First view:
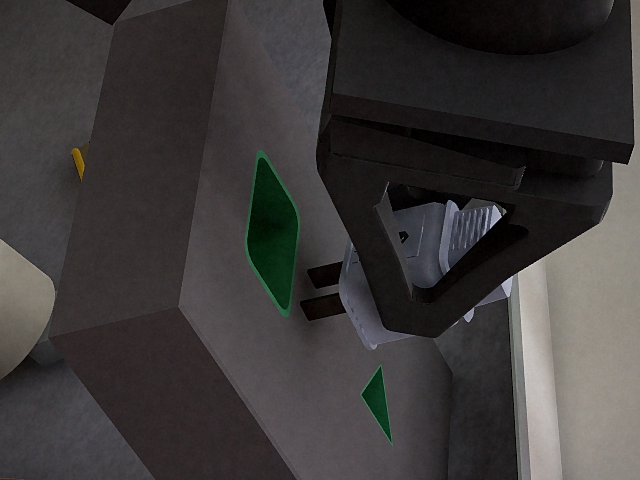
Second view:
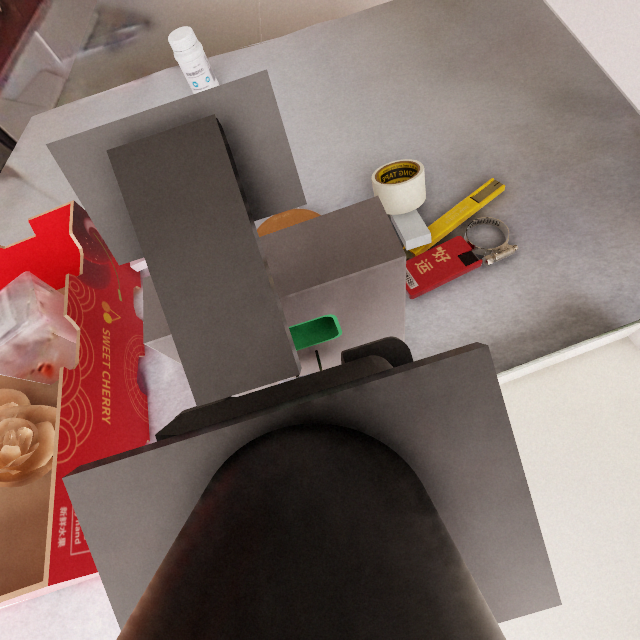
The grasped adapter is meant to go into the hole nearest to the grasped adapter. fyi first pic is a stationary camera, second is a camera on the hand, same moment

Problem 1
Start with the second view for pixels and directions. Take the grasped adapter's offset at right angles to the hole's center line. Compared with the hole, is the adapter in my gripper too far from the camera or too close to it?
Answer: It's too far from the camera.
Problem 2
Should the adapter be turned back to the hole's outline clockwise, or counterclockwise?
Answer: counterclockwise
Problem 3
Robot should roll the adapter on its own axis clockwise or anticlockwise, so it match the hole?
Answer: anticlockwise
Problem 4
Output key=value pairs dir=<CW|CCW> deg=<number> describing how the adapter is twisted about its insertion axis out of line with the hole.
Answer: dir=CW deg=8
